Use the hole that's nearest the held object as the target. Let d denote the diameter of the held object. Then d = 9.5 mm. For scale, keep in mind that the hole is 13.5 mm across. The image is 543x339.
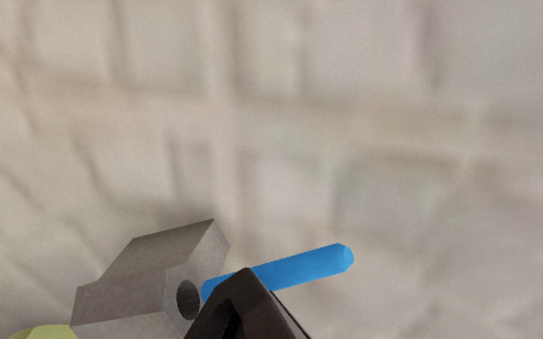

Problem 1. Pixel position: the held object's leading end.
(209, 294)
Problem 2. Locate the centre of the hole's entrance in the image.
(188, 299)
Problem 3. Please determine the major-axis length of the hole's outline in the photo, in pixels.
41 px
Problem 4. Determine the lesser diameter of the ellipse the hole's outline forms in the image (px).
23 px
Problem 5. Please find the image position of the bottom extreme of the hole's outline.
(191, 320)
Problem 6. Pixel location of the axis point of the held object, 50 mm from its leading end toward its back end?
(330, 260)
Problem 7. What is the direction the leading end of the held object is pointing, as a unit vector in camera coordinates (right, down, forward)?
[-0.75, 0.35, 0.56]
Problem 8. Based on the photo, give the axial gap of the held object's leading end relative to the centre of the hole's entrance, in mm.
6.6 mm
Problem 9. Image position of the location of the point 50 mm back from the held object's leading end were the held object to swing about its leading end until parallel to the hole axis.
(344, 270)
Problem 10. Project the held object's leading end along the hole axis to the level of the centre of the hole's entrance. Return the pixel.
(193, 296)
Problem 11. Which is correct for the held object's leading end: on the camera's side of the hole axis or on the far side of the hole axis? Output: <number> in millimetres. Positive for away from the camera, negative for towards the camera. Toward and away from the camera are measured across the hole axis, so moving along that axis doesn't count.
3.2
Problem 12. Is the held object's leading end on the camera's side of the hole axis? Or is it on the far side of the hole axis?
far side
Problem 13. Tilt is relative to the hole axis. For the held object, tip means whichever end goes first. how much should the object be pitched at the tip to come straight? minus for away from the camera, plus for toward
+9°
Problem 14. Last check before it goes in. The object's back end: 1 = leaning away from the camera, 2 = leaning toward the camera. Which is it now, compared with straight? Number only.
2
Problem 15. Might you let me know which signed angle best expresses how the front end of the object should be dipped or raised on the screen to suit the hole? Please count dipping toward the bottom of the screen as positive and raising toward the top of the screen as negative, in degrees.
-4°
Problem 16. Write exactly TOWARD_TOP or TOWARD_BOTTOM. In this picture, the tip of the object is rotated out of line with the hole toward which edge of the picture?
TOWARD_BOTTOM
